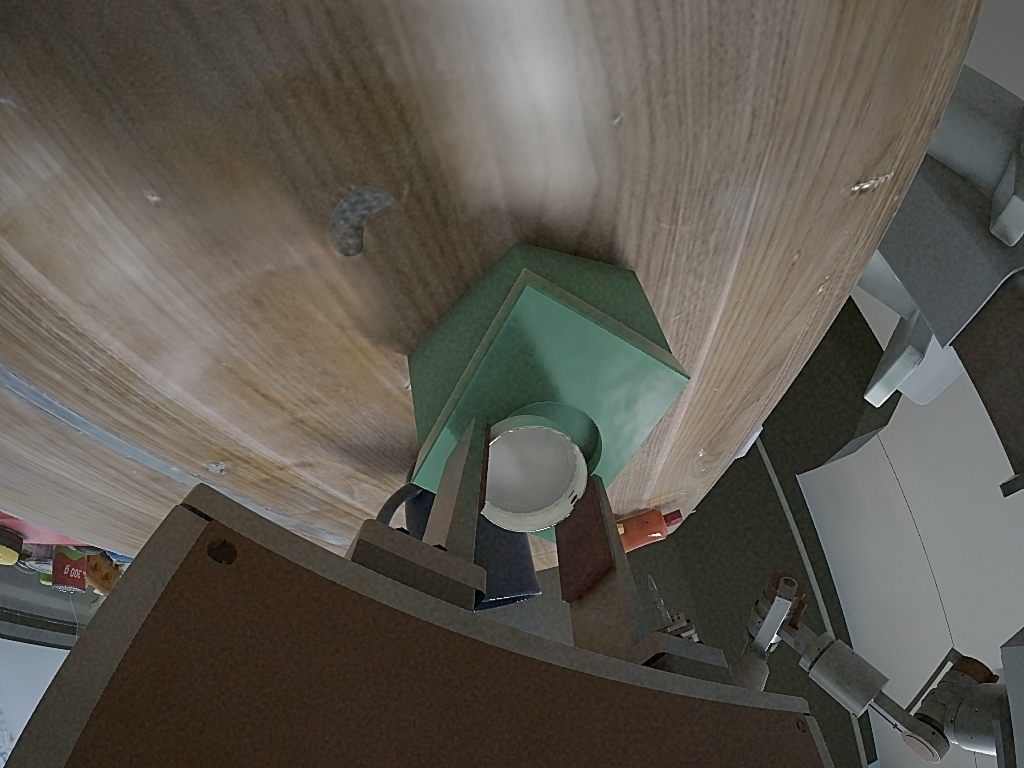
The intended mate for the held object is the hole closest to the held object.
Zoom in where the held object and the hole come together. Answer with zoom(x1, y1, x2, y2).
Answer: zoom(370, 310, 640, 580)
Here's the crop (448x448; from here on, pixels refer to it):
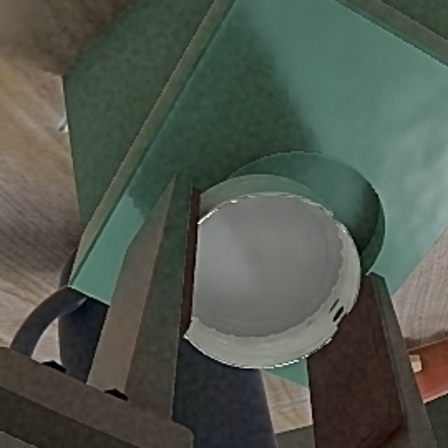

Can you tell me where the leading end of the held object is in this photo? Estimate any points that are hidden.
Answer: [256, 257]

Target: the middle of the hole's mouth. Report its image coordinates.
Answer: [294, 234]

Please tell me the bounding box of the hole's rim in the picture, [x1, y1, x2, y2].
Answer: [201, 151, 384, 307]

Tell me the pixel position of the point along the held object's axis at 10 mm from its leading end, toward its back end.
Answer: [262, 277]

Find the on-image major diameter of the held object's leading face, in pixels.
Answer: 178 px

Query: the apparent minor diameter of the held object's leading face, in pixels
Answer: 160 px

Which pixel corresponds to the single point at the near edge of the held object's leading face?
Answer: [246, 173]

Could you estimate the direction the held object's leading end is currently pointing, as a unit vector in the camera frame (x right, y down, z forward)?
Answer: [-0.11, -0.24, 0.96]

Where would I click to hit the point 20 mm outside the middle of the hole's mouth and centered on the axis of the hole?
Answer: [300, 287]

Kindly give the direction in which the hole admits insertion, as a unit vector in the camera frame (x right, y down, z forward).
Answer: [-0.01, -0.42, 0.91]

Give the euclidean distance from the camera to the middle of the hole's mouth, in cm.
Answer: 18.2 cm

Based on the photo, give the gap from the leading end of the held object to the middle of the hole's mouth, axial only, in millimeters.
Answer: 8.6 mm

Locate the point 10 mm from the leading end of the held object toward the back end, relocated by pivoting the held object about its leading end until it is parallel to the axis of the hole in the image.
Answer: [257, 285]

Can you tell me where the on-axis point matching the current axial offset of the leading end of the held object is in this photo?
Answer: [296, 255]

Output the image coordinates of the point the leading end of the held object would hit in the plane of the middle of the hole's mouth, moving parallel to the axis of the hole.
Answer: [255, 236]

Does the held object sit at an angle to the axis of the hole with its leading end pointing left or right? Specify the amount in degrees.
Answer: left, 7°

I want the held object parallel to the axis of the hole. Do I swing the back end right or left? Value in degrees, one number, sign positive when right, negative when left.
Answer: -7

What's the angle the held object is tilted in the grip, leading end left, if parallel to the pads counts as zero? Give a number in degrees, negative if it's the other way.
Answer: 0

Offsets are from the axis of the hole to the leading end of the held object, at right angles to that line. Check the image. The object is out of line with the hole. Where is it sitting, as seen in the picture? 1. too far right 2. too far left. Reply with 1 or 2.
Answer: 2

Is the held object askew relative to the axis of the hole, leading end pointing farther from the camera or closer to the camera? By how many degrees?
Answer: farther, 10°

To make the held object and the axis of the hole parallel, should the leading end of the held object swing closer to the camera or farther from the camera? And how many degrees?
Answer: closer, 10°

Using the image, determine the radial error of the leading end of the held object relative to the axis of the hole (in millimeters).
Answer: 8.6 mm
